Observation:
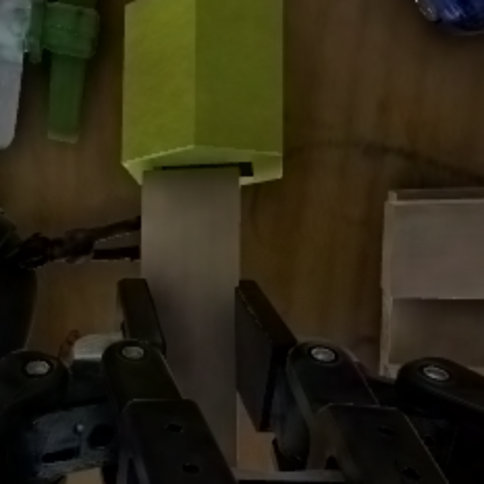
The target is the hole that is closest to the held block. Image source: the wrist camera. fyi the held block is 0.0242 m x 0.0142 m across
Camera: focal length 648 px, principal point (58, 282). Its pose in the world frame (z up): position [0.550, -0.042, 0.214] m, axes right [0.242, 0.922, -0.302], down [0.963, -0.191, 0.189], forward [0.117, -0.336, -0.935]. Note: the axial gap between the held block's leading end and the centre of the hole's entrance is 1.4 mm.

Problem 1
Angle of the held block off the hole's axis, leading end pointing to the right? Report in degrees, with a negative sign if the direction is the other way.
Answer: 0

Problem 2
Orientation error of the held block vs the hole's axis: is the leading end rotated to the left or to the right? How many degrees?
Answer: 0°

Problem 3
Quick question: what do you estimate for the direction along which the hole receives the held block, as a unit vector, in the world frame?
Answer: [-0.94, 0.19, -0.28]

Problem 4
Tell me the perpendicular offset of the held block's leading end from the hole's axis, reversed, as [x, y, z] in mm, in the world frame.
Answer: [1.3, 2.5, -2.7]

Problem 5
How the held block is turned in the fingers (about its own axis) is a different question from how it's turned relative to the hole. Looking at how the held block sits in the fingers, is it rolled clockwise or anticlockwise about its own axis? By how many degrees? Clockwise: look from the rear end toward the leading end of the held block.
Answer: anticlockwise, 16°

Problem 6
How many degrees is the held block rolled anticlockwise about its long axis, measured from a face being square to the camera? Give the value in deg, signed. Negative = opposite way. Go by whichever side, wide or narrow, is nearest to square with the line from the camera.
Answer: 5

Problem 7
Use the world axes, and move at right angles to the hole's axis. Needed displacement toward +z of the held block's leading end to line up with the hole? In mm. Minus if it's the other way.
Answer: -2.7

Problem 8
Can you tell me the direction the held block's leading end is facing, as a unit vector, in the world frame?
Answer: [-0.95, 0.19, -0.25]

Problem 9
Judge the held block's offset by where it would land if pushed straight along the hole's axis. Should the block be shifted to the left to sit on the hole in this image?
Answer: No

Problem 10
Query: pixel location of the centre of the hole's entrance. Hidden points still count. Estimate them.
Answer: (203, 171)

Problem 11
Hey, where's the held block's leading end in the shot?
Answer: (192, 174)

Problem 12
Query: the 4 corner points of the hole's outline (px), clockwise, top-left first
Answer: (151, 166), (251, 161), (253, 176), (161, 180)

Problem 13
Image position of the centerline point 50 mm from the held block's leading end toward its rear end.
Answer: (189, 366)

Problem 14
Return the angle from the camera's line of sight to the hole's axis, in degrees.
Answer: 75°

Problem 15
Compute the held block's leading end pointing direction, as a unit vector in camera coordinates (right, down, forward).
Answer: [0.02, -1.00, 0.06]

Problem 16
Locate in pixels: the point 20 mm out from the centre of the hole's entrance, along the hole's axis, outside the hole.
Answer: (202, 246)

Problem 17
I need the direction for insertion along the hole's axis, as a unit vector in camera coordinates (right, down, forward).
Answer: [0.03, -1.00, 0.08]

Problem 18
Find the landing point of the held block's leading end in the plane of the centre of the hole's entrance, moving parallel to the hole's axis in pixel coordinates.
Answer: (192, 169)
